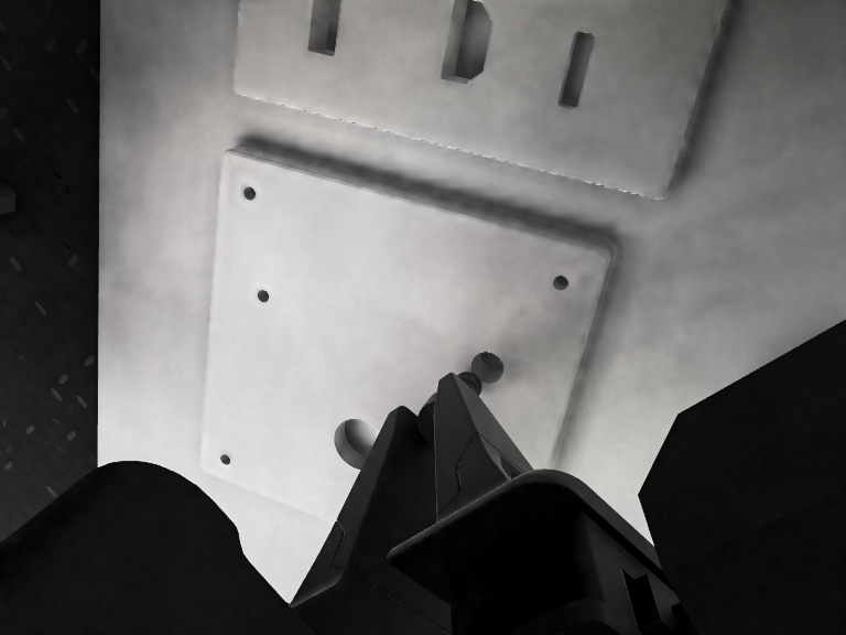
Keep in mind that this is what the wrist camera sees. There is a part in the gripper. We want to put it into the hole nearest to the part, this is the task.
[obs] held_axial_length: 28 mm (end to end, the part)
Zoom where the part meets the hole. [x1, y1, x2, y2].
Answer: [420, 320, 540, 440]
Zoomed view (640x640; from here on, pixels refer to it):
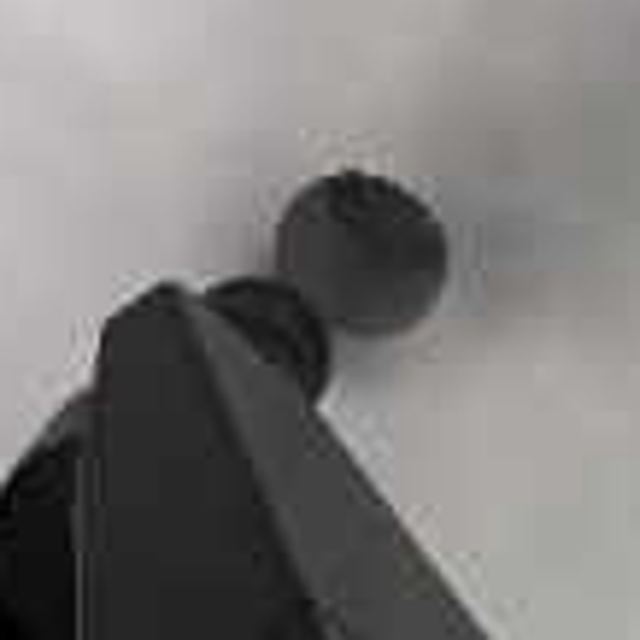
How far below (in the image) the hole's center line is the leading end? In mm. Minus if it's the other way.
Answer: 5.0
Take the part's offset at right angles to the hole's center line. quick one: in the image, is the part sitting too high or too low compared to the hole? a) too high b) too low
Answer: b
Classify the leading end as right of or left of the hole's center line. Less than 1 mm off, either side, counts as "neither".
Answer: Left
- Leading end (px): [256, 349]
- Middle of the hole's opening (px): [360, 256]
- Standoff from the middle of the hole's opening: 2.2 mm
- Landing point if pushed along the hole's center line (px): [268, 331]
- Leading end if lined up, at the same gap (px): [349, 273]
